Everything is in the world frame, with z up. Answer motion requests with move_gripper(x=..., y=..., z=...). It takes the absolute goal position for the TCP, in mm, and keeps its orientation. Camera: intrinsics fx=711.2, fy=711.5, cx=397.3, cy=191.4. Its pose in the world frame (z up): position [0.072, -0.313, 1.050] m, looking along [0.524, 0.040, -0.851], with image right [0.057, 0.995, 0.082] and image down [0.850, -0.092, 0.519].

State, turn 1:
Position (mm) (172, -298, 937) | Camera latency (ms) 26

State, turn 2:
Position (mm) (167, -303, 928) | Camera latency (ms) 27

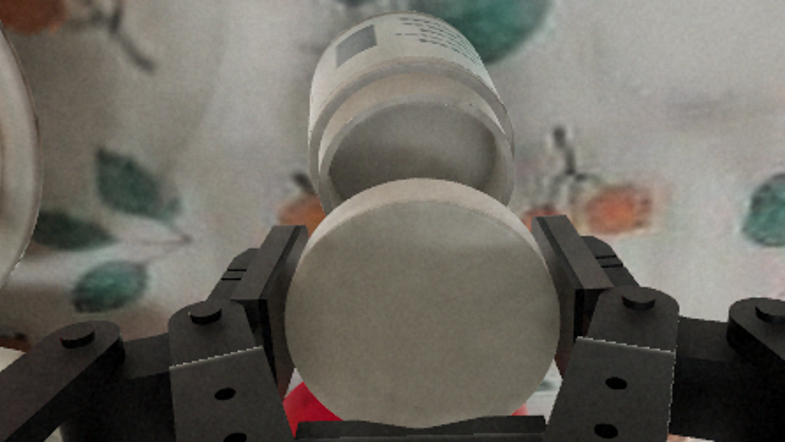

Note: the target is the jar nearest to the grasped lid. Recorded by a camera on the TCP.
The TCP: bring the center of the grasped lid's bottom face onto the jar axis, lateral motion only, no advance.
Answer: move_gripper(x=154, y=-301, z=928)
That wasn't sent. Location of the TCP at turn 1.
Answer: (172, -298, 937)
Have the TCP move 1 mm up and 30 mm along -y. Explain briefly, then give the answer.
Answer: Now at (167, -303, 928)
Move by (0, -30, 1)
x: 167 + 0 = 167
y: -303 - 30 = -333
z: 928 + 1 = 929
Answer: move_gripper(x=167, y=-333, z=929)
